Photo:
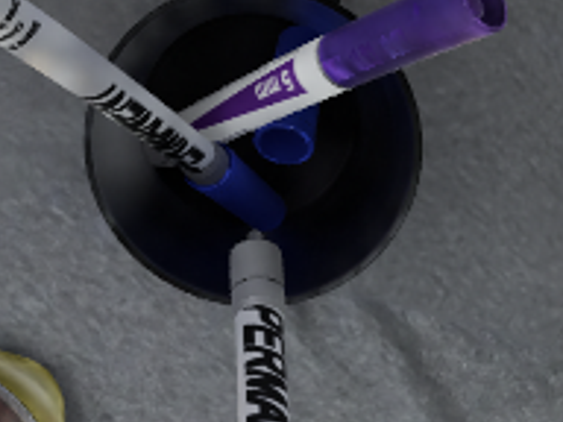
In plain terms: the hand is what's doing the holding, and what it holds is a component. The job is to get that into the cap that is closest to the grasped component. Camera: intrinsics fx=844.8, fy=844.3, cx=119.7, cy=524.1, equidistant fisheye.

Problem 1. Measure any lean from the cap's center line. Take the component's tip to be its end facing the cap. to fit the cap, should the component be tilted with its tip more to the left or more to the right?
right
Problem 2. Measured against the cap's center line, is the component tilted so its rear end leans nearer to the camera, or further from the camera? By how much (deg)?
4° nearer
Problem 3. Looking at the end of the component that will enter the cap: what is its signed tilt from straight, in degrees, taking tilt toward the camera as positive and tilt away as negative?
-4°
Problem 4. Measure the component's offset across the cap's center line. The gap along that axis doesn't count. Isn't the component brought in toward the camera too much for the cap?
Yes
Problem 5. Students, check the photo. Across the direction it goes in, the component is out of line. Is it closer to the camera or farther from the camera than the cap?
Closer
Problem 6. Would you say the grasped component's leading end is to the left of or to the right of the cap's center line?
Left
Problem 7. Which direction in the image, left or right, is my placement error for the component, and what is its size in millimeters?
Left, 2.9 mm
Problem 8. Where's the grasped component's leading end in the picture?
[254, 231]
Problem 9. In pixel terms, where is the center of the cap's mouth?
[283, 145]
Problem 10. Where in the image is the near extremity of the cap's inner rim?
[287, 128]
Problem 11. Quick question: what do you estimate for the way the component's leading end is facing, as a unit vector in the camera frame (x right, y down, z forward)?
[0.04, -0.94, 0.34]
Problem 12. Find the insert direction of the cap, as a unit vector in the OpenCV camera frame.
[0.24, -0.94, 0.25]
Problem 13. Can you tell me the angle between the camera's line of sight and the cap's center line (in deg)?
48
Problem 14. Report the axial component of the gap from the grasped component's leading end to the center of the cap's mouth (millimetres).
35.5
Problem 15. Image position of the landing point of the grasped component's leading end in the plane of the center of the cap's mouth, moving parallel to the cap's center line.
[275, 132]
